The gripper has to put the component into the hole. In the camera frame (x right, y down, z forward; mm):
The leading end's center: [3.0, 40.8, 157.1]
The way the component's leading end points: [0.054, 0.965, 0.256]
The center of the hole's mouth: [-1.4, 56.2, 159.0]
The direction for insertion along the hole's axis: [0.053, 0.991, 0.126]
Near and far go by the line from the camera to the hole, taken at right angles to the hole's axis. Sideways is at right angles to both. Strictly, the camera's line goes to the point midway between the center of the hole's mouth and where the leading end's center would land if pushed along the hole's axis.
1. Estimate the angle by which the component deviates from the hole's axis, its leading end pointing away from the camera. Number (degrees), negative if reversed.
+8
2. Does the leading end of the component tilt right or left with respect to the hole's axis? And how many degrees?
0°
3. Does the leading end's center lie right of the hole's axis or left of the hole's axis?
right
